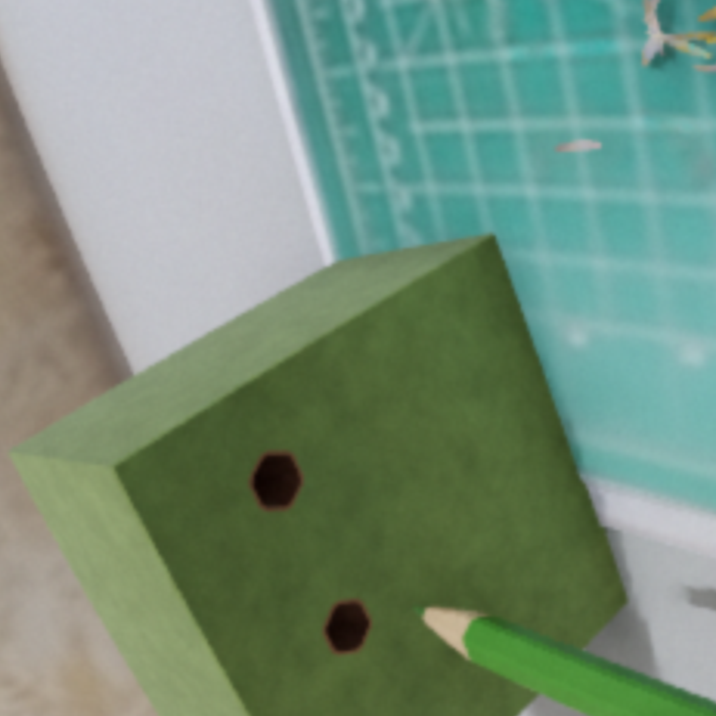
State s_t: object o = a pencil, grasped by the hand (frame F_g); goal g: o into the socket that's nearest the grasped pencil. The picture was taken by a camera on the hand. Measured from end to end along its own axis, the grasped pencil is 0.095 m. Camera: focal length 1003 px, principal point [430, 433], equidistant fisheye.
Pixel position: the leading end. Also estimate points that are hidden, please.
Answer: [414, 607]
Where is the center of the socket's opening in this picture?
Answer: [347, 627]
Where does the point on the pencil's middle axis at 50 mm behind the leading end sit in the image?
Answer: [616, 695]
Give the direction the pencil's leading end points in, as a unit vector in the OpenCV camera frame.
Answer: [-0.54, -0.09, 0.84]
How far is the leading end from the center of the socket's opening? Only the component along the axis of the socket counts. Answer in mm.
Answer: 8.1 mm
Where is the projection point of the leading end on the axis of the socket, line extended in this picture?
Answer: [376, 635]
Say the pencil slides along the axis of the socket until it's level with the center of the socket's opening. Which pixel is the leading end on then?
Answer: [384, 600]
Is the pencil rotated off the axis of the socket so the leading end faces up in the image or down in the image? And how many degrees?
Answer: Up, 6 degrees
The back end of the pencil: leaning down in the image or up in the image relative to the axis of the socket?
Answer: Down
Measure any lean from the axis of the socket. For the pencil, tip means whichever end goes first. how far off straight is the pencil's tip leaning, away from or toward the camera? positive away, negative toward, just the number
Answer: +7°
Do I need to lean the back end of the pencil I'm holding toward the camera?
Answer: No.
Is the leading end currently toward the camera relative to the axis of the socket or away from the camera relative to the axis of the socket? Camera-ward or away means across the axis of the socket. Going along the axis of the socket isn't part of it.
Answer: Away
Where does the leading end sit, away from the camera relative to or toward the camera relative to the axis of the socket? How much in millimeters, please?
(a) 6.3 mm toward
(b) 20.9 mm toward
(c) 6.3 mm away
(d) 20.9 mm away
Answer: c
